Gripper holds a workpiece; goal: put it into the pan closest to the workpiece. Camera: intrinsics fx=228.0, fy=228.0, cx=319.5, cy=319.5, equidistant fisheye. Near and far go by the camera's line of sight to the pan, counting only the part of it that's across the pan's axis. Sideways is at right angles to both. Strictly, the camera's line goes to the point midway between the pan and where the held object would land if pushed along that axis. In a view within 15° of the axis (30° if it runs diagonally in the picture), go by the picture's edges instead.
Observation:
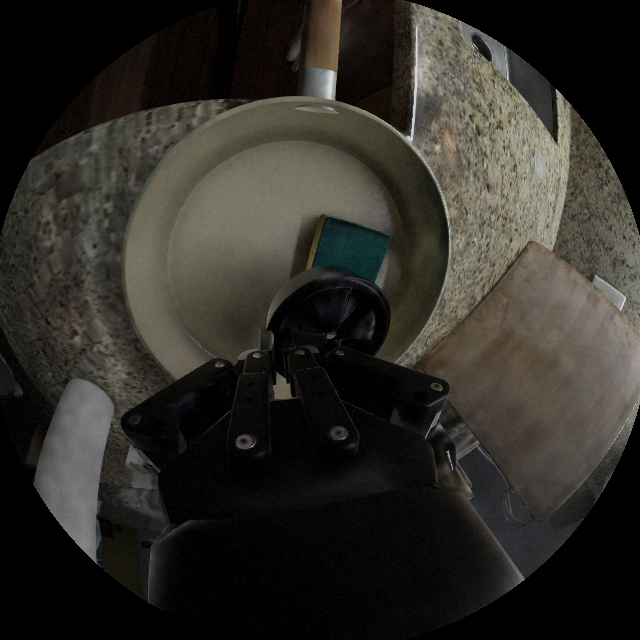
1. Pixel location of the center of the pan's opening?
[312, 298]

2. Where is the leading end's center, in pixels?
[323, 317]

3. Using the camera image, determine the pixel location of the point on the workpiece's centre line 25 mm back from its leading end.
[334, 334]

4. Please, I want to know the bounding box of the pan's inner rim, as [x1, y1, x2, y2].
[124, 103, 448, 411]

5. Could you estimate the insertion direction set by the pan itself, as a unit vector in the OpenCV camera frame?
[-0.31, -0.54, 0.79]

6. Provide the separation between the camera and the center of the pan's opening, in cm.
17.2 cm

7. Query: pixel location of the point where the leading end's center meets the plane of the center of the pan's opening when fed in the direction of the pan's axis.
[321, 314]

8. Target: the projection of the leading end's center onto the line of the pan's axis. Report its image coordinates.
[314, 301]

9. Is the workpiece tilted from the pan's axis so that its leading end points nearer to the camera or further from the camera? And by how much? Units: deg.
Further, 5 degrees

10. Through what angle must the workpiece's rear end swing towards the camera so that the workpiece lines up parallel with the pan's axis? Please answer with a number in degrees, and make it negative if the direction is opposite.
-5

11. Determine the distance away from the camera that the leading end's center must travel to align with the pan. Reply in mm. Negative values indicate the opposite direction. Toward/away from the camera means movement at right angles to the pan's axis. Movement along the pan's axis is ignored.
-18

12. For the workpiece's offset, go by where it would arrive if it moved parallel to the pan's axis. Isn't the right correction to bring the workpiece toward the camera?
Yes

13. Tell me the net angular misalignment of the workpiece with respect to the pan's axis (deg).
5 degrees
